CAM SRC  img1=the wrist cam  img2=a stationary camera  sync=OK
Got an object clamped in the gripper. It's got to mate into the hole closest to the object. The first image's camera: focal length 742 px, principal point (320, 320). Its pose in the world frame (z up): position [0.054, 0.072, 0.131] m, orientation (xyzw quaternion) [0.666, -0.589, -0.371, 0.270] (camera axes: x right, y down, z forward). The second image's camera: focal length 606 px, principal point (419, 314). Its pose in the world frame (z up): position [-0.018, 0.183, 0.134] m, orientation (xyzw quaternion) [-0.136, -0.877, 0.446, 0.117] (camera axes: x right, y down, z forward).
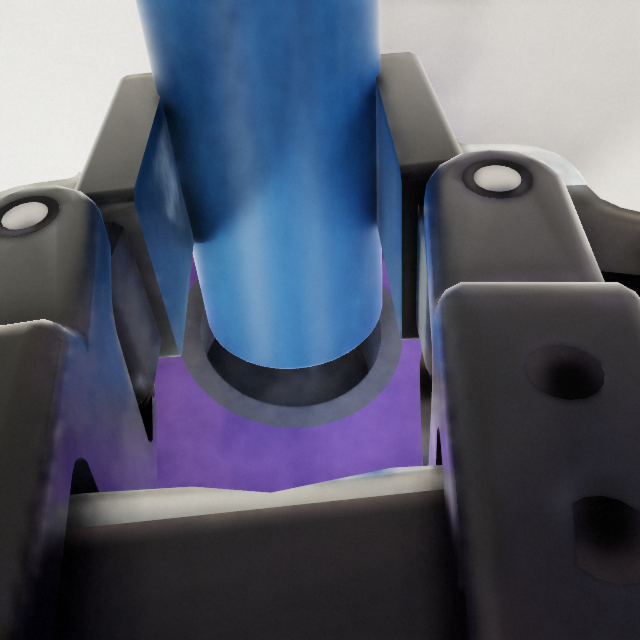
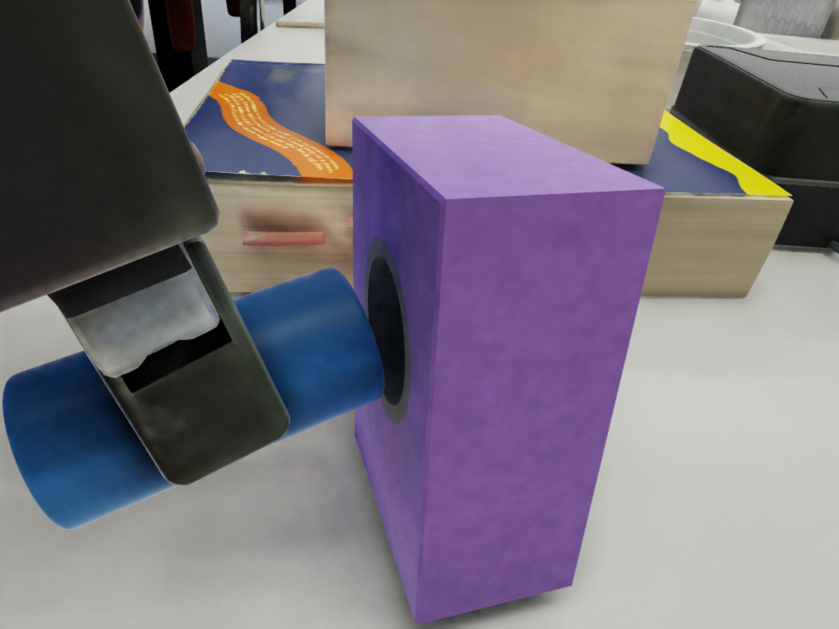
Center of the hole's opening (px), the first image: (291, 326)
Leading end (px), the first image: (295, 308)
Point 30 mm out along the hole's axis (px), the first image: (305, 206)
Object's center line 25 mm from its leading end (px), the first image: (280, 180)
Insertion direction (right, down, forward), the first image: [-0.09, 0.57, 0.81]
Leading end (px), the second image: (356, 332)
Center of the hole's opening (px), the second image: (384, 330)
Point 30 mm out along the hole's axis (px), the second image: (235, 346)
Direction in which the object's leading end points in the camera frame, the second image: [0.89, -0.34, 0.32]
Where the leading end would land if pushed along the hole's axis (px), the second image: (384, 329)
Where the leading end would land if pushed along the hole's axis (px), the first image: (293, 327)
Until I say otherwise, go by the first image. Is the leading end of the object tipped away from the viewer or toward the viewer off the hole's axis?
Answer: Toward
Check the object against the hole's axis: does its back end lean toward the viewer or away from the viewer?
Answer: Away
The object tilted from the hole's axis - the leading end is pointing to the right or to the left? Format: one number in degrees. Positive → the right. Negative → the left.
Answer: 10
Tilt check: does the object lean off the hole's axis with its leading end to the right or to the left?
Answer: Right
